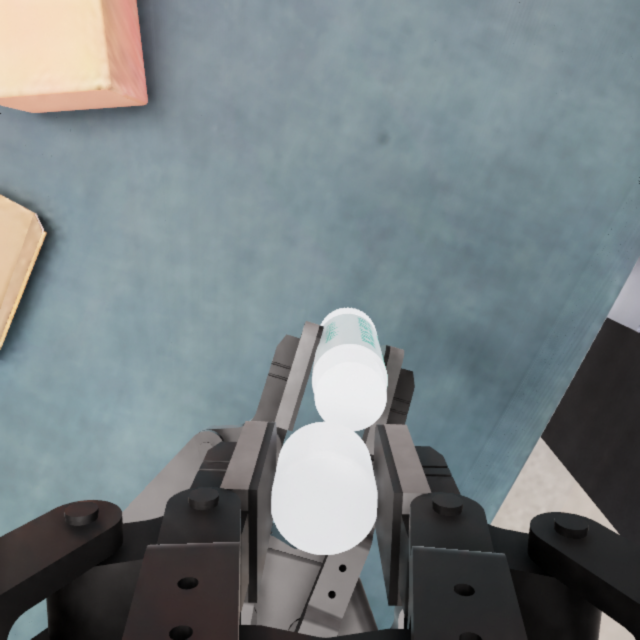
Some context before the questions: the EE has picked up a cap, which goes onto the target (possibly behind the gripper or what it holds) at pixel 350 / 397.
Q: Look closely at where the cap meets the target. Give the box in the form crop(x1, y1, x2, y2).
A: crop(220, 280, 500, 560)
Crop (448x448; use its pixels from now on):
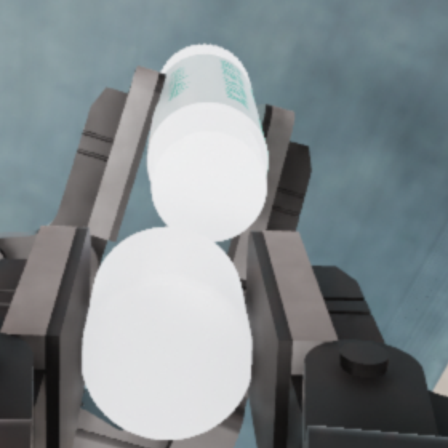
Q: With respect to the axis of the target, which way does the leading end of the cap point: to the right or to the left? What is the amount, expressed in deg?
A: Left, 1°
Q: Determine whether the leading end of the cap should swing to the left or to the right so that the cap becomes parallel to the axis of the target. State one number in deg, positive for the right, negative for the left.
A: 1
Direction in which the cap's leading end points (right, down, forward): [0.01, -0.13, 0.99]
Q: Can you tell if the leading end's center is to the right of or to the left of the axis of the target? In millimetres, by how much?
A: Left, 7 mm
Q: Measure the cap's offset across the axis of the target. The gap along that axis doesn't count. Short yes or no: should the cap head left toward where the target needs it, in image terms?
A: No
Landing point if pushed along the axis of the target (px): (169, 247)
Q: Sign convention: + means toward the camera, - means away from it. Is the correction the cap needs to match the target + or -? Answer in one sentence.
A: The correction is +.
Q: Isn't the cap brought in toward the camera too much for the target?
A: No
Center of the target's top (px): (209, 187)
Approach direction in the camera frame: [0.03, -0.19, 0.98]
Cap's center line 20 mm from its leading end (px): (167, 348)
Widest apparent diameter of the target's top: 116 px
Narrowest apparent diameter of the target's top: 110 px
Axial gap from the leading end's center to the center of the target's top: 23 mm
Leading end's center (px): (167, 299)
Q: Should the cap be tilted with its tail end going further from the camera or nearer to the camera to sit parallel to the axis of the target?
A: Further
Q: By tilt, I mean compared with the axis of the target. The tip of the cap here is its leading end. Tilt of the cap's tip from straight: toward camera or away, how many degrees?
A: Away, 4°
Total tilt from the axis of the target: 4°
